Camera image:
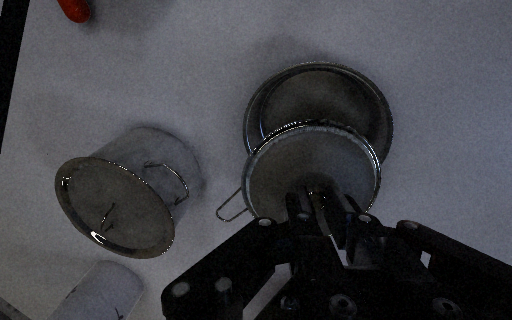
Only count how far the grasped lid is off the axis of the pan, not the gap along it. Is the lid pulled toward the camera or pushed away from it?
pushed

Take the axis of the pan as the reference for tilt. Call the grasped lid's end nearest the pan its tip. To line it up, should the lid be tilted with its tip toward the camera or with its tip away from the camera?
Tilt it 5° with its tip toward the camera.

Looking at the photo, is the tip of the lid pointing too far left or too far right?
It's pointing too far left.
